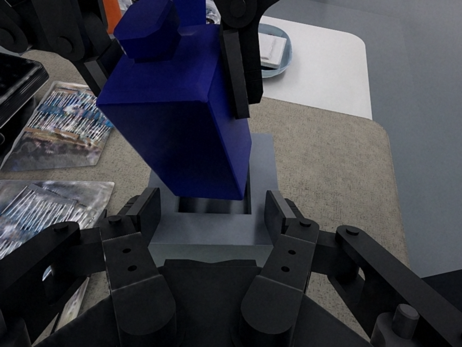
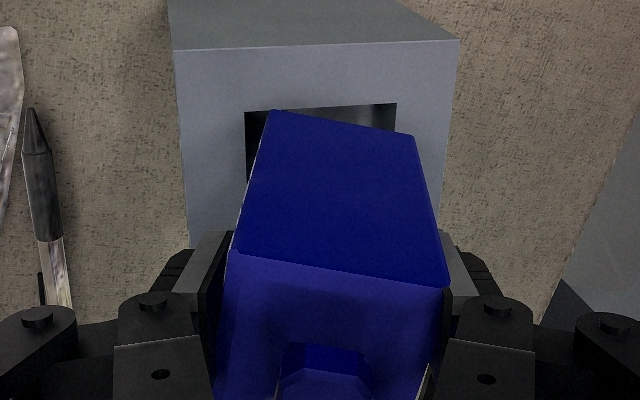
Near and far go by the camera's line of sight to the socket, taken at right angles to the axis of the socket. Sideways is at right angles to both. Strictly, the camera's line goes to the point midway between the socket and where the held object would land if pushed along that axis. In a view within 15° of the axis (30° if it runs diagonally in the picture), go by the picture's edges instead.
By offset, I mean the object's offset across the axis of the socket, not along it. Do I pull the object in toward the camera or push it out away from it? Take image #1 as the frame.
Pull it in toward the camera, 2 mm.

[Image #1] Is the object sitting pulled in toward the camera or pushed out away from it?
Pushed out away from the camera, 2 mm.

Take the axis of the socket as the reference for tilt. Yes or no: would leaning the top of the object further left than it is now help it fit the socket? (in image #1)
no

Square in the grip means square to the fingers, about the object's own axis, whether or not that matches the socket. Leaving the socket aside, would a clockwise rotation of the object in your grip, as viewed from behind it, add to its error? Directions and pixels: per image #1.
Yes

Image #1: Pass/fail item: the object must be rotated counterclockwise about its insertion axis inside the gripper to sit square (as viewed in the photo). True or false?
True

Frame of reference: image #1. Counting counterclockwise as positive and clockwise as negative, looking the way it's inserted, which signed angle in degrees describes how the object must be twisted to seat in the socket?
9.4°

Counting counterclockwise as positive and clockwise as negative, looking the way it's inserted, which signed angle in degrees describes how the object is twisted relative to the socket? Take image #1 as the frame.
-9.4°
